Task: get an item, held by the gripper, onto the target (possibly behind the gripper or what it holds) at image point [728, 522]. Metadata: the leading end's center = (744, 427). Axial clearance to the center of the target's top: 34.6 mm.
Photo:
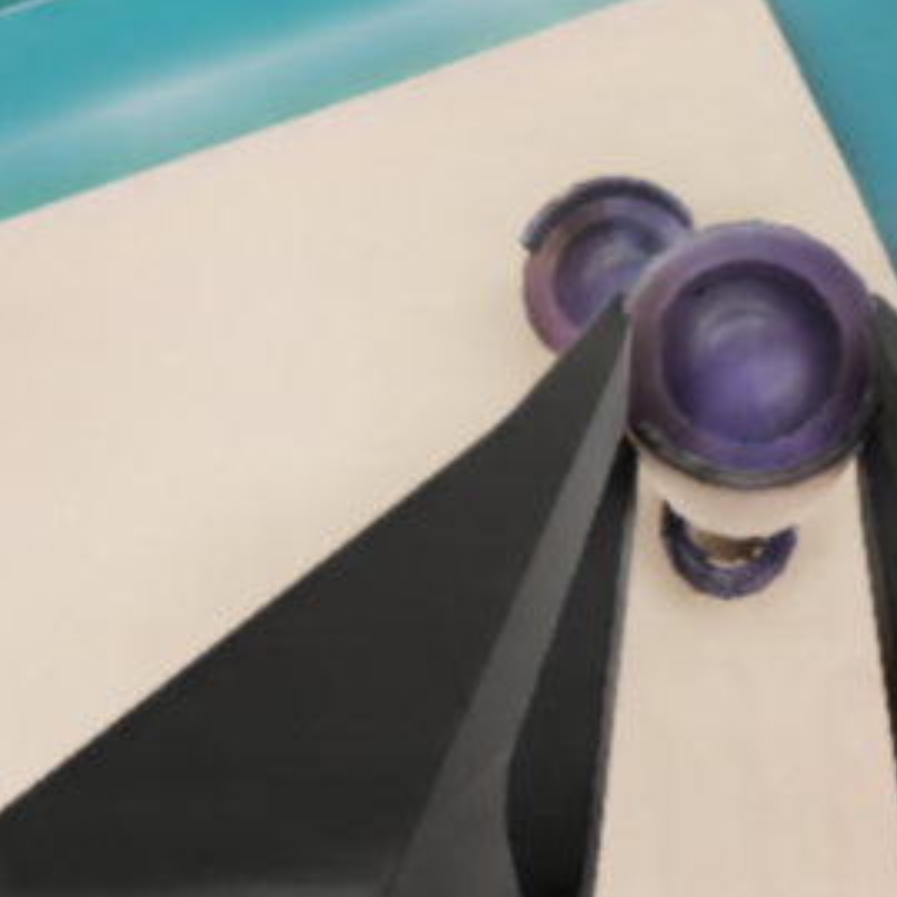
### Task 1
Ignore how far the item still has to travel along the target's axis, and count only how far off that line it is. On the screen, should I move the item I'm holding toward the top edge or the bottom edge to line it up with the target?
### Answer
bottom
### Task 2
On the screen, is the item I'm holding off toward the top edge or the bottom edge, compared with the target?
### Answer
top
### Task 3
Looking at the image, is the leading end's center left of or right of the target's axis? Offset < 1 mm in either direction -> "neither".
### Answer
Right
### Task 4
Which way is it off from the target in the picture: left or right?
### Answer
Right
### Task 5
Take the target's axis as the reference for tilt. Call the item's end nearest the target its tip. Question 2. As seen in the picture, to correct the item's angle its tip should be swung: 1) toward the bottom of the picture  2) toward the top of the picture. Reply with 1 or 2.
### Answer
2
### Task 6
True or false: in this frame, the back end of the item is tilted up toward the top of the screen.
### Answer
True
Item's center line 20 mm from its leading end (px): (746, 396)
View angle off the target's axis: 1 degree
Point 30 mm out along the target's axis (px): (724, 525)
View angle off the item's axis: 11 degrees
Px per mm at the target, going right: 5.6
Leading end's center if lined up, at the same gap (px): (723, 525)
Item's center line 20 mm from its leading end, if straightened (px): (743, 414)
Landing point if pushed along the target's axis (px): (745, 442)
